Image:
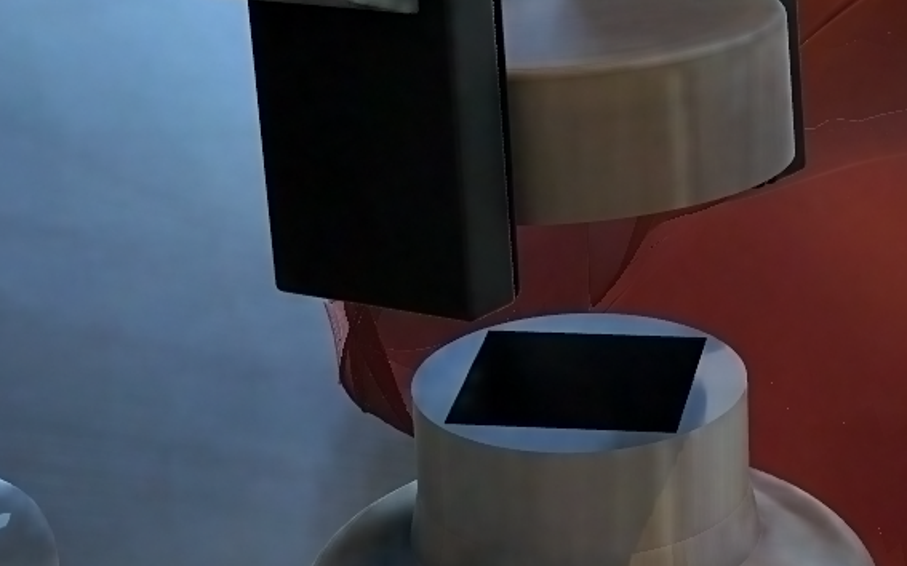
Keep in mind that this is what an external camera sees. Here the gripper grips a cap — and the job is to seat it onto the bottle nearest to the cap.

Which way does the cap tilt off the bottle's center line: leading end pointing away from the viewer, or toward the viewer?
toward
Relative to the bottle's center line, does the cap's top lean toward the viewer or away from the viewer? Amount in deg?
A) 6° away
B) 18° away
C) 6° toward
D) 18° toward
A
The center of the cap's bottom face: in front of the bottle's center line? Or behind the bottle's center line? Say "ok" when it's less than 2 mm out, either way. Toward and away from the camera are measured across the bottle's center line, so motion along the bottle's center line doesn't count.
in front
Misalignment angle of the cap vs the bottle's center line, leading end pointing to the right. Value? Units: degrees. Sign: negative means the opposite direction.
2
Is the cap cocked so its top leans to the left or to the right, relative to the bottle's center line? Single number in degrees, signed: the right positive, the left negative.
-2
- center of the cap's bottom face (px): [568, 164]
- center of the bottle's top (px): [578, 379]
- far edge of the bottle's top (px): [575, 312]
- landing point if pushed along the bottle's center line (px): [579, 413]
